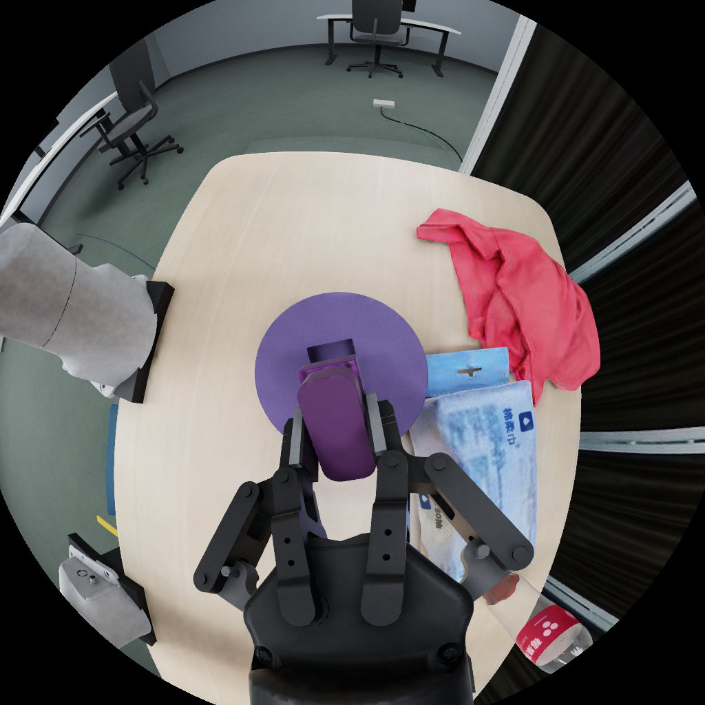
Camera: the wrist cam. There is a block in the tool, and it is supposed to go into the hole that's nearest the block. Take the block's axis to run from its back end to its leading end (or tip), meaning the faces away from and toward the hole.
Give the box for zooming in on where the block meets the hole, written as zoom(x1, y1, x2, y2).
zoom(210, 300, 430, 520)
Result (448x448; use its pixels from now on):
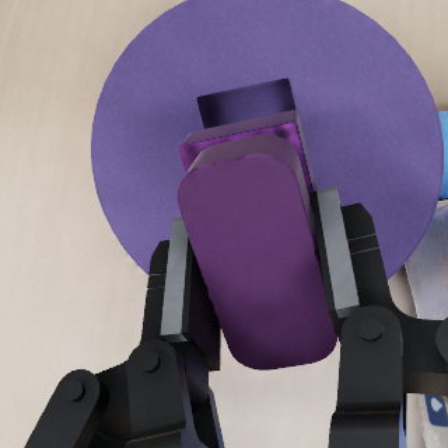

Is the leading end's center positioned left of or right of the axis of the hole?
Right

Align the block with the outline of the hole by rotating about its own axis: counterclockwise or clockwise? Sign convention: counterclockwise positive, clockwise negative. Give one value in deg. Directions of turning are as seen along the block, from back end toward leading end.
-1

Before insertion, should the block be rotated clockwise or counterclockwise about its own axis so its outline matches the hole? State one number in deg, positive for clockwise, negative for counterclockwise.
1

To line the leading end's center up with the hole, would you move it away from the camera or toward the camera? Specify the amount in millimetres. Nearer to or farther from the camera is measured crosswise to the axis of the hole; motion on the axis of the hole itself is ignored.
3.3 mm away

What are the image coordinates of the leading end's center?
(269, 220)

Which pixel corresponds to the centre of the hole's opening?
(262, 171)

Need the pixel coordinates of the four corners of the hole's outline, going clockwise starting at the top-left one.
(196, 97), (289, 76), (325, 239), (238, 254)

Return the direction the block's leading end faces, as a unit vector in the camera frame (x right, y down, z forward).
[0.03, -0.21, 0.98]

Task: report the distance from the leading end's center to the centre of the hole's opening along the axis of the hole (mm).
51.2

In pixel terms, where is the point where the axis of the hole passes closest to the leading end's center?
(247, 226)

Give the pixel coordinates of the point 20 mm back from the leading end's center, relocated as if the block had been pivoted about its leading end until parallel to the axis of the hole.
(264, 251)

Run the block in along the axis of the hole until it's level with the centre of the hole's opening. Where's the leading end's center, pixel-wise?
(279, 166)
